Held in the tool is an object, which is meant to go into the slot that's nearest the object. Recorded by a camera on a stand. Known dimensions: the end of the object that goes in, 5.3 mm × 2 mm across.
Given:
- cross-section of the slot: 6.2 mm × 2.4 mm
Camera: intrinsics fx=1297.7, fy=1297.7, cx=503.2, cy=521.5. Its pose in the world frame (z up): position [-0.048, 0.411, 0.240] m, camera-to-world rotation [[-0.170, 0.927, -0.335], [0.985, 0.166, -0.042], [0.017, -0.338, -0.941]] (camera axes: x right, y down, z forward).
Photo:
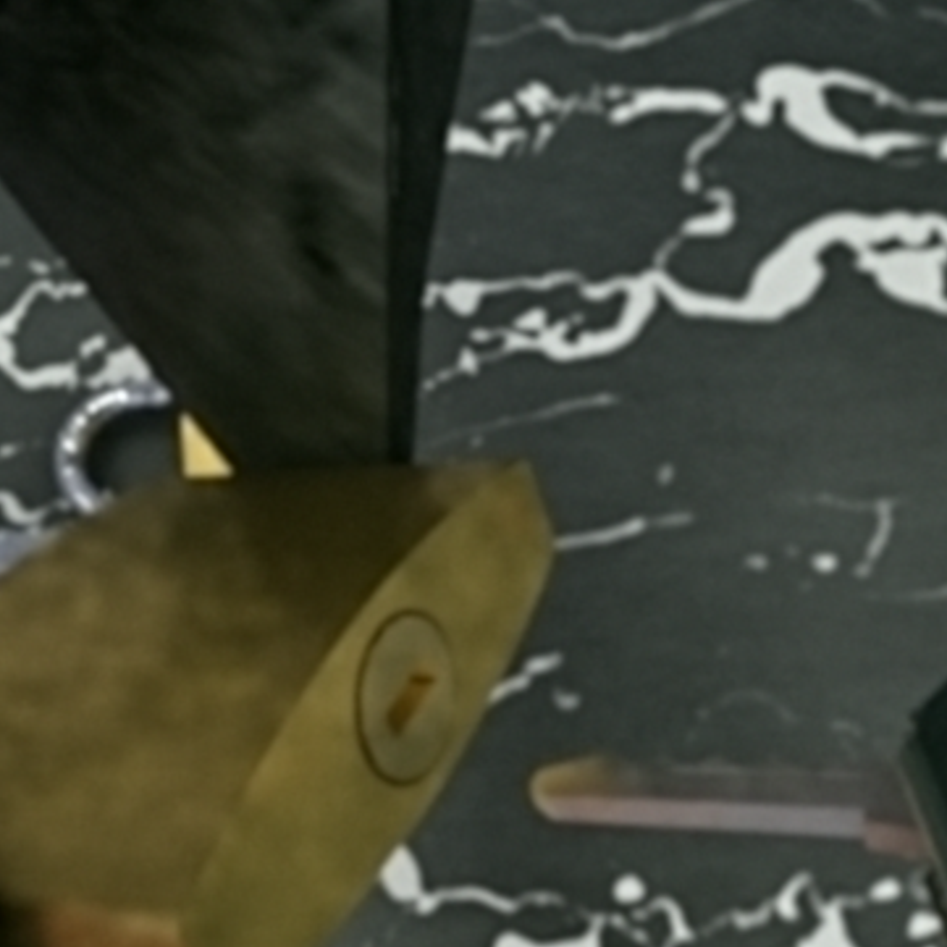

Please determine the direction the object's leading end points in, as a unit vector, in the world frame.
[0.05, -0.88, -0.48]

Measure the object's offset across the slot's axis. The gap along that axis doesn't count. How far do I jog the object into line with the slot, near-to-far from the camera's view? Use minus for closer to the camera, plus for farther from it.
+1 mm

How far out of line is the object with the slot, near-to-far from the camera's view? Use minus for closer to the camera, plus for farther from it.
-1 mm

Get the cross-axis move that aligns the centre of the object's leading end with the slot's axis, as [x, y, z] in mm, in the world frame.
[-5.3, -0.2, 0.3]

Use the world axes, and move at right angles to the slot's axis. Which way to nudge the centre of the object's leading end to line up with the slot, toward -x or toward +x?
-x

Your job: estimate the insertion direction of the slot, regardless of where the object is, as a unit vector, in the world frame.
[0.00, -0.87, -0.49]

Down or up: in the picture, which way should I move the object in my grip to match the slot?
up

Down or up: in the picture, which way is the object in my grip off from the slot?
down

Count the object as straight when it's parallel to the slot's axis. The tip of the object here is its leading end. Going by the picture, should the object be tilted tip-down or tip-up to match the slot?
tip-up

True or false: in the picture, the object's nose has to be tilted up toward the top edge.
True

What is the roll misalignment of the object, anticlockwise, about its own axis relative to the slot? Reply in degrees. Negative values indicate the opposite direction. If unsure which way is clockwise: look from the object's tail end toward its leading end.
-11
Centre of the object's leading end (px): (536, 789)
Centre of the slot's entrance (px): (410, 697)
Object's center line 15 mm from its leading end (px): (772, 798)
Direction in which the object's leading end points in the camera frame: [-0.88, 0.06, 0.47]
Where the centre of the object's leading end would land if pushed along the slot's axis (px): (398, 776)
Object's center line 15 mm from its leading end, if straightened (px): (770, 810)
